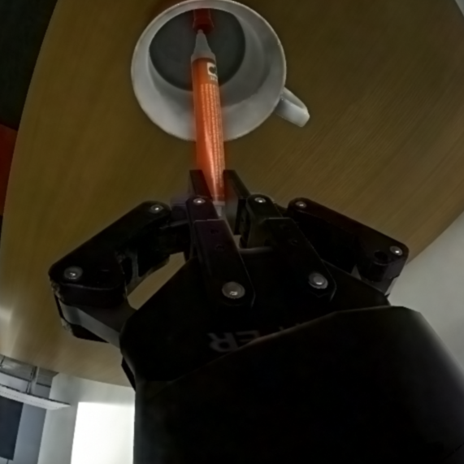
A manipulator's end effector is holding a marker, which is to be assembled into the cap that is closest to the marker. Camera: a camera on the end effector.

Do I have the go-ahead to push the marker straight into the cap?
No. Move the marker 2.5 mm right and 6.2 mm to the far side. Then push it straight in.
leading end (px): [200, 30]
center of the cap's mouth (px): [203, 29]
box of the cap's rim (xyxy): [195, 23, 211, 34]
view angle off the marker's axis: 50°
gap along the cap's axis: 6.2 mm
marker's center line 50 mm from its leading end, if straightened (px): [205, 90]
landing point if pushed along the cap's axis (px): [199, 24]
